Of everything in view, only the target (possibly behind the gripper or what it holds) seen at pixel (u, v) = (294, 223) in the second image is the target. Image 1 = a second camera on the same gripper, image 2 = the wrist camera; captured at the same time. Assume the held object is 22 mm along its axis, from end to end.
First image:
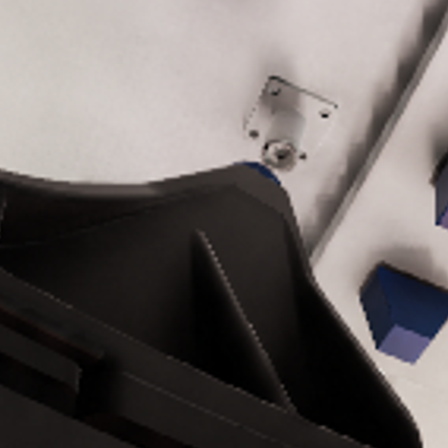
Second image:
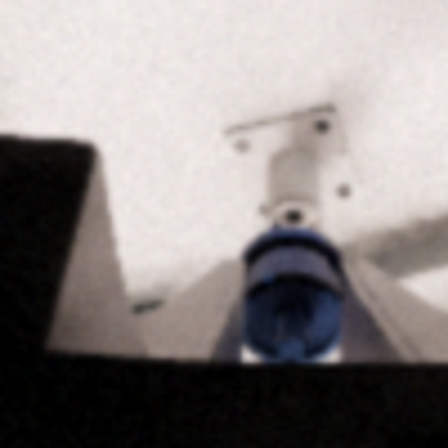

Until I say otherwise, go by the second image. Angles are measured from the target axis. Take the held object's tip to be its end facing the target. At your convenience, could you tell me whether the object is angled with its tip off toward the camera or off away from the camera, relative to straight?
Away
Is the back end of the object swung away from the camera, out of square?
No
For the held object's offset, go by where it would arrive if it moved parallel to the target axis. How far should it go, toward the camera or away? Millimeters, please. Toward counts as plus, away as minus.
-4 mm
